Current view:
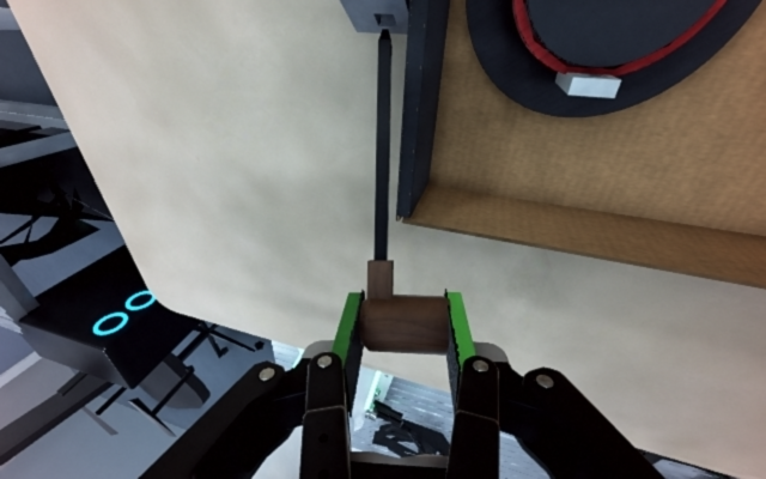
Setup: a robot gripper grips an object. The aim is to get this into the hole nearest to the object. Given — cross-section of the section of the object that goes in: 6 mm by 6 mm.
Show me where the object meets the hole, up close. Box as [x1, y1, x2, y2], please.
[340, 0, 460, 120]
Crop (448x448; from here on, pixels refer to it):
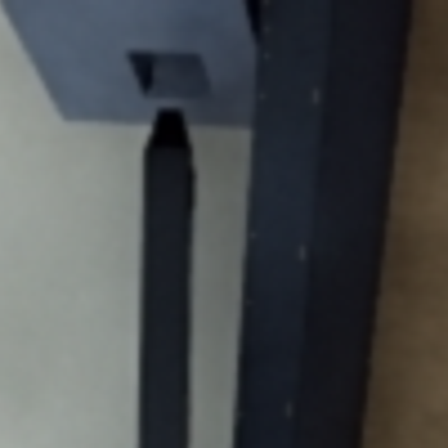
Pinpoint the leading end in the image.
(170, 114)
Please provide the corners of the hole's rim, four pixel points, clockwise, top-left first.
(125, 50), (200, 52), (215, 100), (145, 98)
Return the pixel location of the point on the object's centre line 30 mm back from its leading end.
(165, 356)
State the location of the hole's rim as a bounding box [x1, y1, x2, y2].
[125, 50, 215, 100]
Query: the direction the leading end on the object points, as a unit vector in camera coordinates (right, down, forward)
[0.02, -1.00, 0.01]
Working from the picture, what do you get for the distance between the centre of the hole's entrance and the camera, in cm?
17.7 cm
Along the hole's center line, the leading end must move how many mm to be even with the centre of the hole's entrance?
3 mm
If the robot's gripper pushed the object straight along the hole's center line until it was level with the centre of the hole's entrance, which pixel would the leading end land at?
(174, 89)
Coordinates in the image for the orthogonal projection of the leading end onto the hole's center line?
(167, 101)
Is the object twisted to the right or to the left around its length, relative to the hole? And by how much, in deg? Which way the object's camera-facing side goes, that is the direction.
Hard to tell from this view: probably between 13.0° left and 23.0° right. A closer look or another angle would help.
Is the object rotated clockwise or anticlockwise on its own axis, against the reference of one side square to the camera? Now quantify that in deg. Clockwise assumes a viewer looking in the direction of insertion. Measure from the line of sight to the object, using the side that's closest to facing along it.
Hard to tell from this view: probably between 3.0° clockwise and 34.0° anticlockwise. A closer look or another angle would help.
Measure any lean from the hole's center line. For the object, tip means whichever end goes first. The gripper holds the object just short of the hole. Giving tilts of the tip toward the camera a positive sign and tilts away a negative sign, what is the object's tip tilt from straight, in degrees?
-5.8°
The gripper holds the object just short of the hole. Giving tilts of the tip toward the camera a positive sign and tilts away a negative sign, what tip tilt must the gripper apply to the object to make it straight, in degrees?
+5.8°
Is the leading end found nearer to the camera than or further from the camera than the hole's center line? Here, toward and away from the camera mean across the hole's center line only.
Further
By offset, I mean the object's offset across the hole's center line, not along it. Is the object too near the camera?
No
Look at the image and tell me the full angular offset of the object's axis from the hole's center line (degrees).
10.1°
